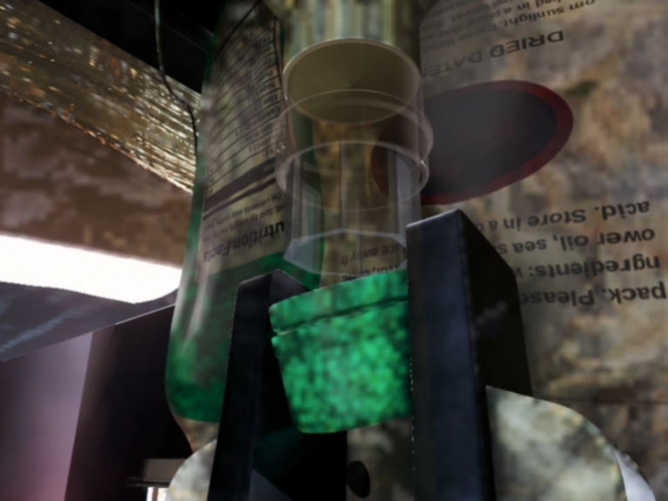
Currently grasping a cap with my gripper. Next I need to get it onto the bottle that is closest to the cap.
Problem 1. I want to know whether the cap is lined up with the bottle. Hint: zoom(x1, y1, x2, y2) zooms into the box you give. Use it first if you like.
zoom(190, 90, 500, 400)
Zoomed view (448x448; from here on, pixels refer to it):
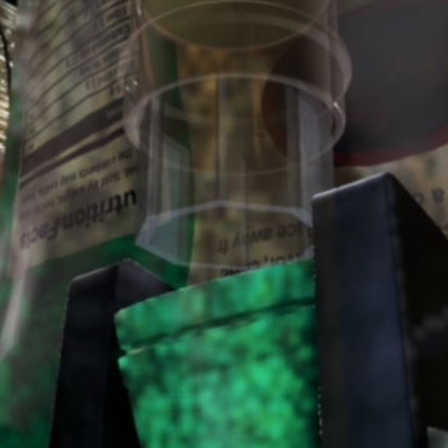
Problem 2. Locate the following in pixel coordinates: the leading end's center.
(235, 286)
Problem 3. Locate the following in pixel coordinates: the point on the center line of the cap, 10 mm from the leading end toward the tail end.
(259, 385)
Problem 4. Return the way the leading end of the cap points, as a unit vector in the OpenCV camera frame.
[-0.24, -0.96, 0.15]
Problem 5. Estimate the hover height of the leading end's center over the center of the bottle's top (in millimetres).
5.1
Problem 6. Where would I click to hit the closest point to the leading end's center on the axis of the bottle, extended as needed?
(234, 286)
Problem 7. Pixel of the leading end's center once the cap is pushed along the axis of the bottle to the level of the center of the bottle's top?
(235, 239)
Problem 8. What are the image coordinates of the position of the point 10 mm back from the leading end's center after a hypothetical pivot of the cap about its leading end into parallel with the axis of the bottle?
(235, 386)
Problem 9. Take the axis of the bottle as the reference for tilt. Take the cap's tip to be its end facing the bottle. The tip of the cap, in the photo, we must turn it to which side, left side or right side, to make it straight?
right
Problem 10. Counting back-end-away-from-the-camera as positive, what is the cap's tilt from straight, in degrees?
12 degrees
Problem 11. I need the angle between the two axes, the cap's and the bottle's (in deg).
18
